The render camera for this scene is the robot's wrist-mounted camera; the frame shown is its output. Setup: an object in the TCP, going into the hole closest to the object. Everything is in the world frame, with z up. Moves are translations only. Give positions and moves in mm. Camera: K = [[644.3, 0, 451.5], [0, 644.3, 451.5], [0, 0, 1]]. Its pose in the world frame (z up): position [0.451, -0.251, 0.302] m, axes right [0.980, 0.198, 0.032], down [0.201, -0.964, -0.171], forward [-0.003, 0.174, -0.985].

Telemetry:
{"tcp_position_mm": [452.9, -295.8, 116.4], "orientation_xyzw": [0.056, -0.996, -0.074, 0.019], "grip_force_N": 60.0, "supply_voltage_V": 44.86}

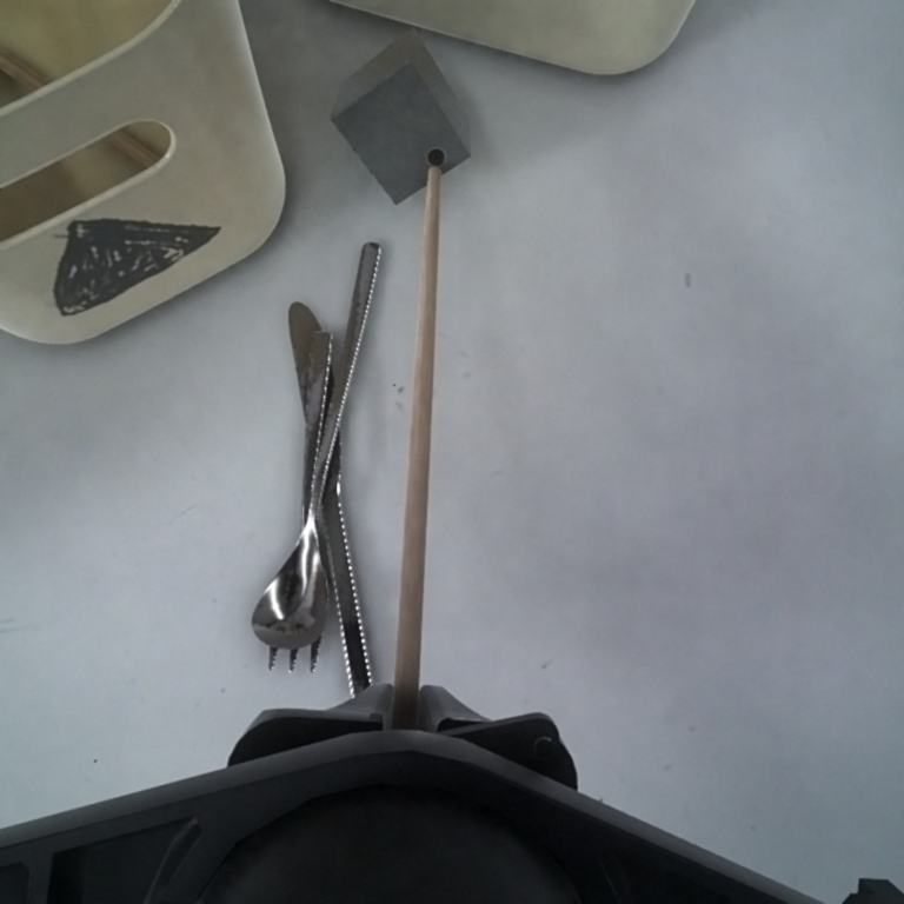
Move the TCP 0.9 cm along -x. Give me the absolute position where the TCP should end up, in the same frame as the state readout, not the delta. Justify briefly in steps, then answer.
Now at [452.9, -295.8, 116.4]
Move by [-9.0, 0.0, 0.0]
x: 452.9 - 9.0 = 443.9
y: -295.8 + 0.0 = -295.8
z: 116.4 + 0.0 = 116.4
So: [443.9, -295.8, 116.4]
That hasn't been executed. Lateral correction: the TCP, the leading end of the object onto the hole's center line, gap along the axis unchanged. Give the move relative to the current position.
[0.0, 2.1, 3.4]
